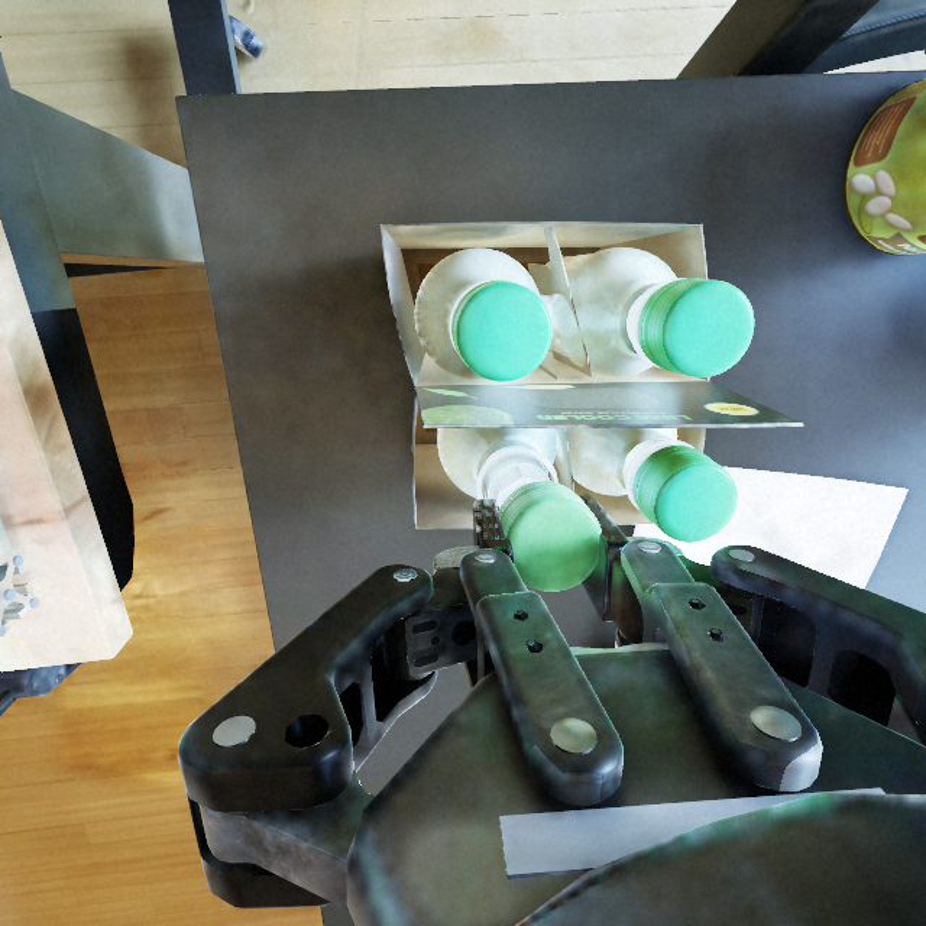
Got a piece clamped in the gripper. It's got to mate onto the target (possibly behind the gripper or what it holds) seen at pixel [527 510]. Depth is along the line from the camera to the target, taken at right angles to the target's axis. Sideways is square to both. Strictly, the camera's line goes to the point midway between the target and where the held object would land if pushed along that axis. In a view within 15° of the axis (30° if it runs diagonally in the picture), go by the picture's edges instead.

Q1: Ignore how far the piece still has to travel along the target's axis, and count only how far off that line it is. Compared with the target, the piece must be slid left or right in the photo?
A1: Left
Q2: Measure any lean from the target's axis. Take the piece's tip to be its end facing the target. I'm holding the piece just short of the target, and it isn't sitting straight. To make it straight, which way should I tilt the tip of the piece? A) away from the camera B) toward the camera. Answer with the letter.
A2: B
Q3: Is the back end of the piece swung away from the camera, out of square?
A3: No
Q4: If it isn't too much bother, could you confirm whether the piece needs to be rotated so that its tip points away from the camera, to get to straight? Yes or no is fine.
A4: No
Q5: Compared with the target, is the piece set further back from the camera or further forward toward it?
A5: Further back
